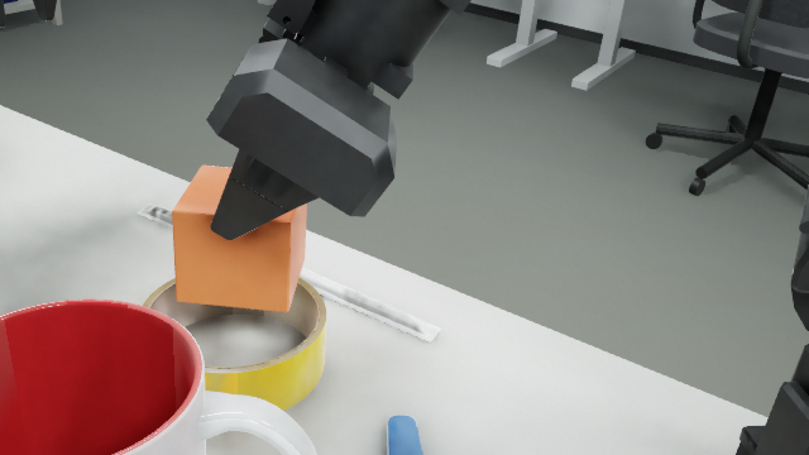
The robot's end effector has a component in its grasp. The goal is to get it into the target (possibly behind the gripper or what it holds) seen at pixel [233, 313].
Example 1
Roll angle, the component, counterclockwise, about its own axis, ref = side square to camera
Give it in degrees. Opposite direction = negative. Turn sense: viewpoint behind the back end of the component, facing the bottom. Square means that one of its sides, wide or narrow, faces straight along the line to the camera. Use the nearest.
-13

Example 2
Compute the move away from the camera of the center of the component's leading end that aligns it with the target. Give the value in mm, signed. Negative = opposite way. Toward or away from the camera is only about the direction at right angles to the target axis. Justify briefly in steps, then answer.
Bottom at x=244, y=279, target at x=233, y=313
Gap along the axis ≈ 9.9 mm
Pushed straight in, it lands at x=244, y=296
Its miss has a component of 17.2 px farther from the camera
Scale that way ≈ 1.18 px/mm
Offset = 17.2 / 1.18 = 14.6 mm
=> -14.6

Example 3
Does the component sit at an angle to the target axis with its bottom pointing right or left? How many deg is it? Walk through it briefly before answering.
Bottom at x=244, y=279
20 mm back along its center line: x=243, y=243
If it were straight, that would be at x=243, y=244
The difference has a component of 0.1 px left
At about 2.14 px/mm, that's 0.1 / 2.14 = 0.0 mm
Its back end leans asin(0.0 / 20) = 0° that way
=> 0°
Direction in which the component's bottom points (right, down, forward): [-0.09, 0.88, 0.47]
